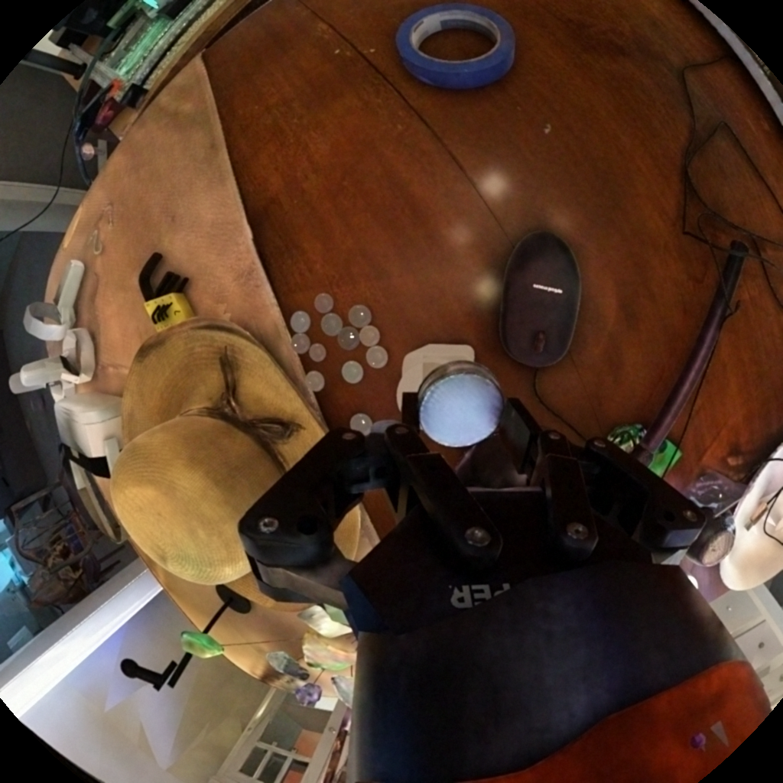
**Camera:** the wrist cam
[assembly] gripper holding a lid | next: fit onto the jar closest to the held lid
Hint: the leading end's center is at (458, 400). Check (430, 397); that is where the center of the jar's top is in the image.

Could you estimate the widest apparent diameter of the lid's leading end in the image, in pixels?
86 px
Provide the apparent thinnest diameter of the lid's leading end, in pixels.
73 px
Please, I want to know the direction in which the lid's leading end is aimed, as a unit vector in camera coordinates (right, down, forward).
[0.02, -0.49, 0.87]
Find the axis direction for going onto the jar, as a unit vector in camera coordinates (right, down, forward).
[0.24, -0.22, 0.94]
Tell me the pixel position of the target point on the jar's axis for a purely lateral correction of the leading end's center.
(428, 401)
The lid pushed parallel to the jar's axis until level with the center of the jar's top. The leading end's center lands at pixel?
(459, 395)
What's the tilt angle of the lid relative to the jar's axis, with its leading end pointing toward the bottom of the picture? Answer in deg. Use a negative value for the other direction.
-16
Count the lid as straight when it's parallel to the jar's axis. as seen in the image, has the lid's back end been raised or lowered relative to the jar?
it's been lowered.
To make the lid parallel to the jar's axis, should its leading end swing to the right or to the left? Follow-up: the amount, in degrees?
right, 12°
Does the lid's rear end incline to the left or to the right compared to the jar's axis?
right
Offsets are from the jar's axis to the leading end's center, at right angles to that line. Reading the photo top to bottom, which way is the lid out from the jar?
Toward the top
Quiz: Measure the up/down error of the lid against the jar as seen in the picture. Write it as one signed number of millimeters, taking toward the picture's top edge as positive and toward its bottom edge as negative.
+1.8 mm
